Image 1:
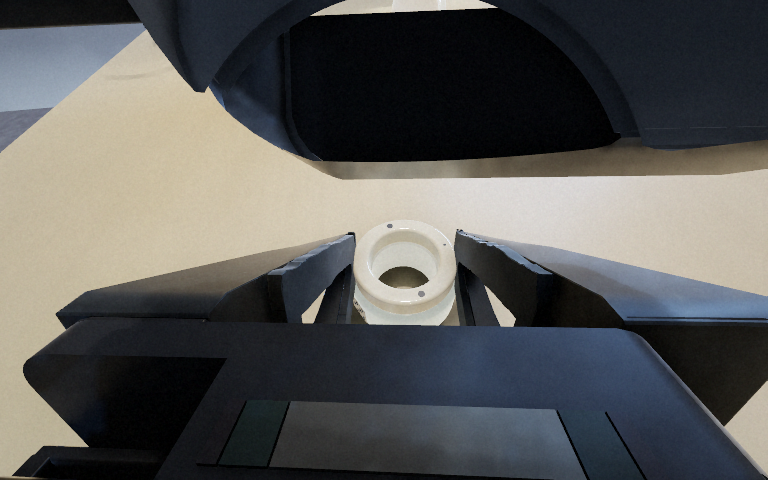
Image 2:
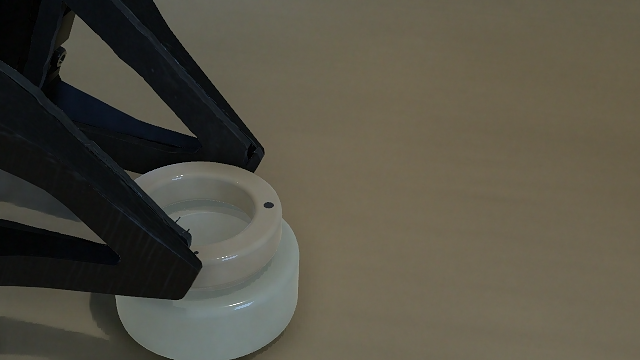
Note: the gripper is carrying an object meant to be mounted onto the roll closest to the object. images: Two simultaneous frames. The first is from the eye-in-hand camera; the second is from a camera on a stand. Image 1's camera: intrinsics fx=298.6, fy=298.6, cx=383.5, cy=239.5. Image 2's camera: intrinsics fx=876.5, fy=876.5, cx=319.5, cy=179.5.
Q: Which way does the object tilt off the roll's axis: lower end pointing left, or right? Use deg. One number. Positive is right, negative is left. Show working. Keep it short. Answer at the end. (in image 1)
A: Lower end at [404, 269]
10 mm back along its center line: [404, 254]
If it were straight, that would be at [404, 254]
The difference has a component of 0.3 px left
At about 2.75 px/mm, that's 0.3 / 2.75 = 0.1 mm
Its top leans asin(0.1 / 10) = 1° that way, so its lower end points right
Answer: 1
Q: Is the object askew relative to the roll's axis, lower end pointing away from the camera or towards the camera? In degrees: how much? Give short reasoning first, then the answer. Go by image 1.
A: If it were straight, the object would be seen about 33° from end-on
It's seen about 33° from end-on
Its top leans 33 - 33 = 0°
Answer: 0°
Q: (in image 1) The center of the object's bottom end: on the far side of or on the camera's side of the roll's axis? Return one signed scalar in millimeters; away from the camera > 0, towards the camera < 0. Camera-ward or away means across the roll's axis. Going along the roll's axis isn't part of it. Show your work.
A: Image 1: lower end at [404, 269], roll at [404, 269]
Image 2: lower end at [198, 235], roll at [206, 245]
Let g be the gap along the axis, d the offset away from image 1's camera, and s the offset to the right in image 1
s ≈ 0.0 mm
In image 1 it looks 0.1 mm out along the axis: 0.55 g + 0.84 d = 0.1
In image 2 it looks 2.6 mm out along the axis: 0.77 g - 0.26 d - 0.59 s = 2.6
Solving: g = 2.8 mm, d = -1.7 mm
Answer: -1.7
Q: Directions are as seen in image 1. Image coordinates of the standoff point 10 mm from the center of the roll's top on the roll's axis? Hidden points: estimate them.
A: [404, 254]
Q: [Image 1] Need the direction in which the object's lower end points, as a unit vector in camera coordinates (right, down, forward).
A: [0.05, 0.63, 0.78]
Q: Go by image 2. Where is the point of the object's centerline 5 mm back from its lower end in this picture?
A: [197, 218]
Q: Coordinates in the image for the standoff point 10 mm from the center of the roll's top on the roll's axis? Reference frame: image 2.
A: [204, 212]
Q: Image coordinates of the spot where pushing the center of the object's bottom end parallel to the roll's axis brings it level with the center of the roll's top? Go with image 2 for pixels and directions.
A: [198, 244]
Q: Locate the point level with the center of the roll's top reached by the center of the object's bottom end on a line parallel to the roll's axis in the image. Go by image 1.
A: [404, 273]
